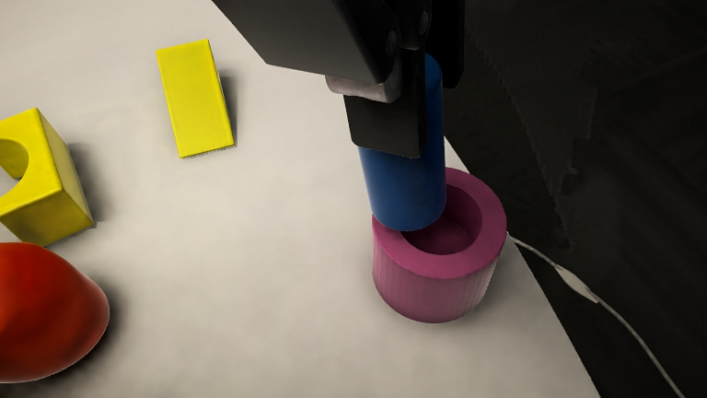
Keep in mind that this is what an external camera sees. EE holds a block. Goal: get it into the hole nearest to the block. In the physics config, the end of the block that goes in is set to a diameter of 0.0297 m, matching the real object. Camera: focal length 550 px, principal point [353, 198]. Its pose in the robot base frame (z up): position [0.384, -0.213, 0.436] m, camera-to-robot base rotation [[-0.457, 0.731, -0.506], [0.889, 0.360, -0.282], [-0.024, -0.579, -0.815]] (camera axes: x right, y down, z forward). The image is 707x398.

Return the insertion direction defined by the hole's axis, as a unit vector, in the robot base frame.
[0.00, 0.00, -1.00]

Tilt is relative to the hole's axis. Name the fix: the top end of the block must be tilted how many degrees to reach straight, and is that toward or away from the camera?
2 degrees toward the camera

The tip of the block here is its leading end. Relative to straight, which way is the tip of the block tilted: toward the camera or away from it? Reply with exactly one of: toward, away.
toward

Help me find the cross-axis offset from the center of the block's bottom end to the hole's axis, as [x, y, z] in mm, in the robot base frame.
[-3.1, 12.3, 0.0]

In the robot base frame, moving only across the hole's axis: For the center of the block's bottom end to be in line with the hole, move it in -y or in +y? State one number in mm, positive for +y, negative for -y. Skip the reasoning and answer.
+12.3

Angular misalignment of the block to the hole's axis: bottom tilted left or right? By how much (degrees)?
right, 8°

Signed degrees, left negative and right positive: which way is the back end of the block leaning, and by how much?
-8°

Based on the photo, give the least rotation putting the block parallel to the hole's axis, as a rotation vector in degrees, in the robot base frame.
[-8, 0, 0]

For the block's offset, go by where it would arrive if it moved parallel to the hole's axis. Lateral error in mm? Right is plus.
-12.7 mm

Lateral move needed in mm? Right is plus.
12.7 mm

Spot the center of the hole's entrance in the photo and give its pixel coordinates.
[439, 217]

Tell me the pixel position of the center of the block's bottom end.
[408, 201]

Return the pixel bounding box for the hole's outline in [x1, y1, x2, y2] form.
[396, 183, 482, 255]

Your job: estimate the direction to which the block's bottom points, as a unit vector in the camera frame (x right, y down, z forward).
[0.15, 0.63, 0.77]

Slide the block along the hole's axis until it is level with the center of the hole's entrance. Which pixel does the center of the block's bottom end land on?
[407, 211]

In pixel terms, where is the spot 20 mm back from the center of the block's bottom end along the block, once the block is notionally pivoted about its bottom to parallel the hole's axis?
[411, 168]
